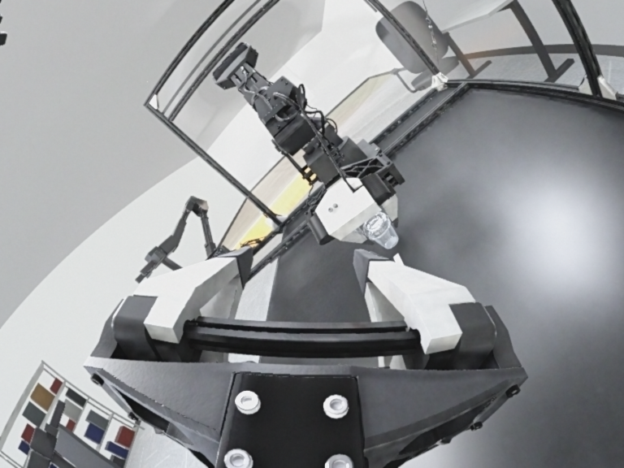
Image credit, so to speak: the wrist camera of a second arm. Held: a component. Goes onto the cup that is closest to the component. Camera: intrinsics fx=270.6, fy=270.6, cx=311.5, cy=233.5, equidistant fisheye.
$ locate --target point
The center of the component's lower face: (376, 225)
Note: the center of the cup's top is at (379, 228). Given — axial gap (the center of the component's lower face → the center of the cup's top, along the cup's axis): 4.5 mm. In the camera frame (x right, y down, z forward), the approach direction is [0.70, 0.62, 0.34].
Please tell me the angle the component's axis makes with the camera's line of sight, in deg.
55 deg
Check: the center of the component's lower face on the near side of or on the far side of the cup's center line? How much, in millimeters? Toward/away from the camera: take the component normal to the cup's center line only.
Can't tell exactly from this view: somewhere between 2.0 mm to the far side and 16.0 mm to the far side. A closer look or another angle would help.
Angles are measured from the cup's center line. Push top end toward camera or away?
away
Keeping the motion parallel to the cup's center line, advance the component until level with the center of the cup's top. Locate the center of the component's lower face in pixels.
(378, 227)
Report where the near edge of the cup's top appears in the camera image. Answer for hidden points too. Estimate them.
(383, 233)
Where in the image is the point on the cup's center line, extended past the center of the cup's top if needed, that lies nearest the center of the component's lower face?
(377, 226)
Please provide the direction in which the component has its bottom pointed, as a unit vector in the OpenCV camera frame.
[0.65, 0.61, 0.45]
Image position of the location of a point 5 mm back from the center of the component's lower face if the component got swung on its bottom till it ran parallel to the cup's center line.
(374, 223)
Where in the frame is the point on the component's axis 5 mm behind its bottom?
(374, 223)
